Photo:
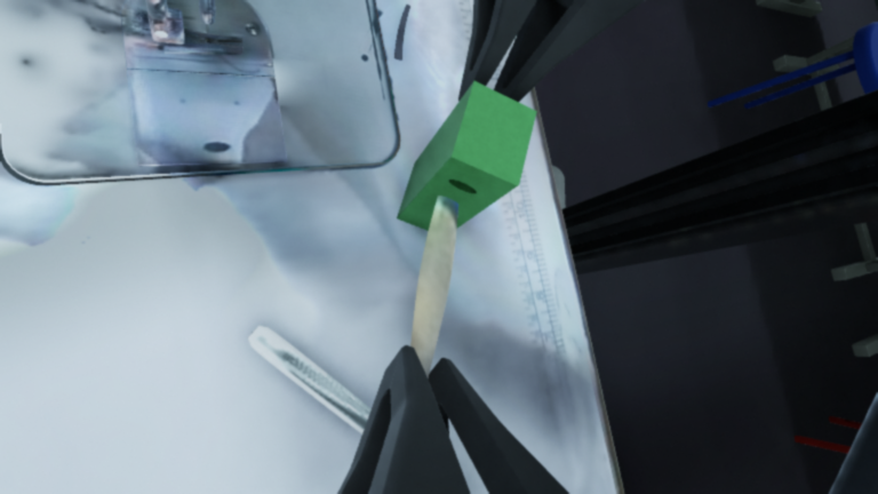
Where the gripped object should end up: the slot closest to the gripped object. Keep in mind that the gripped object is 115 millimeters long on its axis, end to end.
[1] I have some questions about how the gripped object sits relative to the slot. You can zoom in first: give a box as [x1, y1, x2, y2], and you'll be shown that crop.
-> [360, 150, 520, 310]
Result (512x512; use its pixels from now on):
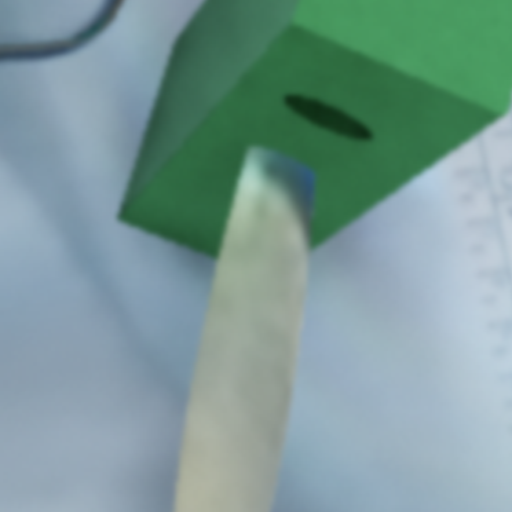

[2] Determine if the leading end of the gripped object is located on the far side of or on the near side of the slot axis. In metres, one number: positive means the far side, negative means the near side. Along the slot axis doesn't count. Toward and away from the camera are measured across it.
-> -0.004

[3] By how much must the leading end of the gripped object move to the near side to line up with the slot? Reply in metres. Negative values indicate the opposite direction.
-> -0.004

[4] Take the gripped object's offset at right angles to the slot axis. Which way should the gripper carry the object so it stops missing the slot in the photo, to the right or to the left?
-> It should carry it to the right.

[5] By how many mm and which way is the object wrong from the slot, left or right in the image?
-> 4 mm left

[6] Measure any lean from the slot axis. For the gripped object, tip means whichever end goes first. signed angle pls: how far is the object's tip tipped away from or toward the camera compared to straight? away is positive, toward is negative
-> +12.0°

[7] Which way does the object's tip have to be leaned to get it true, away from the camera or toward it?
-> Toward

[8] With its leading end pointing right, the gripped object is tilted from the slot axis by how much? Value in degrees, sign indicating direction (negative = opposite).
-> -5.1

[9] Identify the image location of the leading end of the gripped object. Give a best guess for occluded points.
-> (282, 164)

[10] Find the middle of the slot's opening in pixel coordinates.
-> (328, 117)

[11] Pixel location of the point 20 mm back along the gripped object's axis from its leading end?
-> (258, 297)

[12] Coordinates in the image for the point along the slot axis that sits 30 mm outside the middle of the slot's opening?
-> (269, 325)

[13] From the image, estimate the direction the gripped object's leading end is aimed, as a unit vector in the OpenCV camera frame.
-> [0.15, -0.85, 0.50]

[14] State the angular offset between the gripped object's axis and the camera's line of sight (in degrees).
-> 54.0°

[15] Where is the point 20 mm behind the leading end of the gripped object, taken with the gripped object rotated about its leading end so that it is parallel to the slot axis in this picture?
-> (240, 307)
